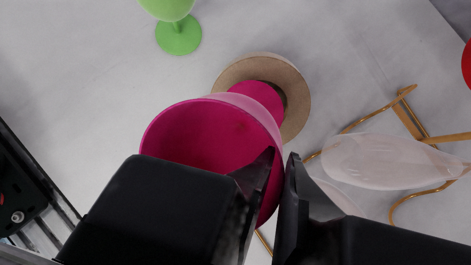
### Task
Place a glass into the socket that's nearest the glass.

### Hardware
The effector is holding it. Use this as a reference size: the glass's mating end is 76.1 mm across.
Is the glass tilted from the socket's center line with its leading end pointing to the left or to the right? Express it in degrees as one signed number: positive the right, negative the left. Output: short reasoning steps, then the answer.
Leading end at (251, 112)
50 mm back along its center line: (243, 122)
If it were straight, that would be at (250, 132)
The difference has a component of 6.8 px to the left
At about 1.0 px/mm, that's 6.8 / 1.0 = 6.8 mm
Its tail end leans asin(6.8 / 50) = 8° that way, so its leading end points to the right
Final answer: 8

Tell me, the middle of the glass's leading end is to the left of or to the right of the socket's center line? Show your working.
Leading end at (251, 112), socket at (259, 108)
Gap along the axis ≈ 42.5 mm
Pushed straight in, it lands at (251, 99)
Its miss has a component of 7.6 px to the left
Scale that way ≈ 0.74 px/mm
Offset = 7.6 / 0.74 = 10.3 mm
Final answer: left

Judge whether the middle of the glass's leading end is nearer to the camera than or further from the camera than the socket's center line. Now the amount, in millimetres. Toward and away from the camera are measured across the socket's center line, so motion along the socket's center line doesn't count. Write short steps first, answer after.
Leading end at (251, 112), socket at (259, 108)
Gap along the axis ≈ 42.5 mm
Pushed straight in, it lands at (251, 99)
Its miss has a component of 8.7 px nearer to the camera
Scale that way ≈ 0.69 px/mm
Offset = 8.7 / 0.69 = 12.6 mm
Final answer: nearer, 12.6 mm

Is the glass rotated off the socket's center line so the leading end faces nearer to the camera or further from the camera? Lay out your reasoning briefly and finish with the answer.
Leading end at (251, 112)
50 mm back along its center line: (243, 122)
If it were straight, that would be at (250, 132)
The difference has a component of 9.4 px nearer to the camera
At about 0.89 px/mm, that's 9.4 / 0.89 = 10.6 mm
Its tail end leans asin(10.6 / 50) = 12° that way, so its leading end points further from the camera
Final answer: further

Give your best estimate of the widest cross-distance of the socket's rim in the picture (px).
58 px

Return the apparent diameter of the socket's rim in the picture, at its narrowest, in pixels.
53 px

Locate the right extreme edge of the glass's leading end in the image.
(283, 112)

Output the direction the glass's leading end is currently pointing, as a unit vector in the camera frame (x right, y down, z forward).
[0.21, -0.28, 0.94]

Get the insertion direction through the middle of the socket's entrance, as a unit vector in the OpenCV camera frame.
[0.06, -0.48, 0.88]
